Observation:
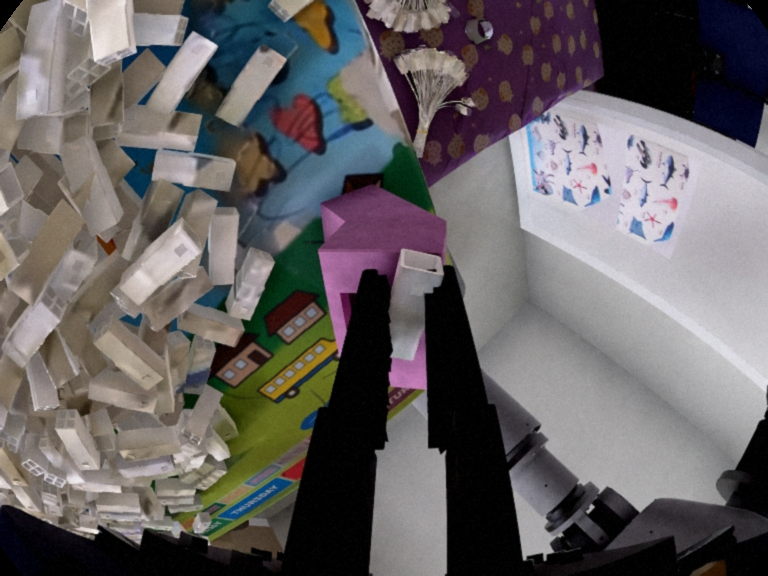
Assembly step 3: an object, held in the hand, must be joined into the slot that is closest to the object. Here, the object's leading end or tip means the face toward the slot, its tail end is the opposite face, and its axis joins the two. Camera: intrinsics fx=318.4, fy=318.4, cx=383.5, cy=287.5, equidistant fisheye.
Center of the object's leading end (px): (408,297)
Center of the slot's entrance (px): (368,335)
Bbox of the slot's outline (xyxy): [339, 292, 393, 372]
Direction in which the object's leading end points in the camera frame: [0.07, -0.51, 0.86]
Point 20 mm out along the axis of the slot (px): (348,382)
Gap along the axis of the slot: 4.0 mm
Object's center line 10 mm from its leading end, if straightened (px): (402,320)
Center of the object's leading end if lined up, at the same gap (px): (364,344)
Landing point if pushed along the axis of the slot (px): (410,289)
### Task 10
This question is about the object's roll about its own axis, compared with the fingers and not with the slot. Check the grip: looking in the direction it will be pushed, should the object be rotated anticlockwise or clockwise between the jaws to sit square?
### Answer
It should be rotated anticlockwise between the jaws.
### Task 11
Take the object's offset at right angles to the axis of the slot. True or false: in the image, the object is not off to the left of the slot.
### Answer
True
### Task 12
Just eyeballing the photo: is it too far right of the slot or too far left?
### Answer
It's too far right.
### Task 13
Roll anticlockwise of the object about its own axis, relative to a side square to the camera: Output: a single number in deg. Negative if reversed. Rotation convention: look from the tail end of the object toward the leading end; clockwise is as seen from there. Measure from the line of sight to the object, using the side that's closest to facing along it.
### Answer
-12.6
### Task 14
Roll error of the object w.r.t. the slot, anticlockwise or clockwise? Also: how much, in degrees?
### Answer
Clockwise, 15.7°
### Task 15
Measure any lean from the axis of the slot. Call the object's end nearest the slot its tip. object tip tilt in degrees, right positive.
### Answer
-7.7
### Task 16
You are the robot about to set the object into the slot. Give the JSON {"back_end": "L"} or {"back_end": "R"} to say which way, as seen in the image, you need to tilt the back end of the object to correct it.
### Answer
{"back_end": "L"}
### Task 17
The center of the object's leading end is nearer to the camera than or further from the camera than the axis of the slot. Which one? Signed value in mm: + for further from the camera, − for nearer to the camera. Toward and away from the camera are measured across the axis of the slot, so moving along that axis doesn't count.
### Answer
-20.6
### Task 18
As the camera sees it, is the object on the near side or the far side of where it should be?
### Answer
the near side
